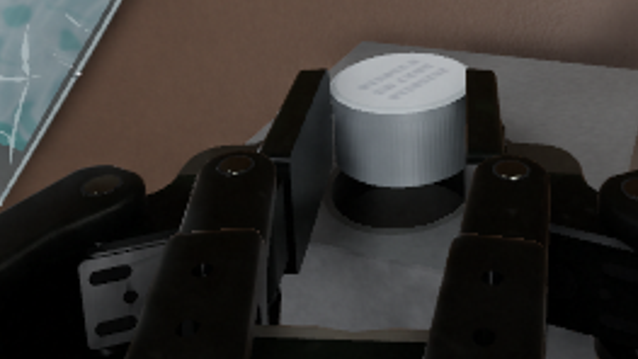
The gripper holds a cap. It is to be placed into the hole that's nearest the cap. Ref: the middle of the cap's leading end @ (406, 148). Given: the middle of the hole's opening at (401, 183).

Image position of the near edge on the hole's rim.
(404, 228)
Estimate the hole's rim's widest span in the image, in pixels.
141
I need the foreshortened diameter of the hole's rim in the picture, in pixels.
81
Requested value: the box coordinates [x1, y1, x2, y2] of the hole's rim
[331, 146, 472, 229]
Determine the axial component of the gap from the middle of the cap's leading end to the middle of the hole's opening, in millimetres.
10.1
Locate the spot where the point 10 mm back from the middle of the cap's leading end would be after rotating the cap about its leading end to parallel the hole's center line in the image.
(403, 105)
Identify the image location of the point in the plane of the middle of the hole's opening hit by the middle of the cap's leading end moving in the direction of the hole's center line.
(409, 191)
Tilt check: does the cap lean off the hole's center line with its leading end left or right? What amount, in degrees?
1° left
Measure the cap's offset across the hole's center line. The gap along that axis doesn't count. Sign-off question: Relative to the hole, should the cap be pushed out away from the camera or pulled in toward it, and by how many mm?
Out away from the camera, 3.1 mm
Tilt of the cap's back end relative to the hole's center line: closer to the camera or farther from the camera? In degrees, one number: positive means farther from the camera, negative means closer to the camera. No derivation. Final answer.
2
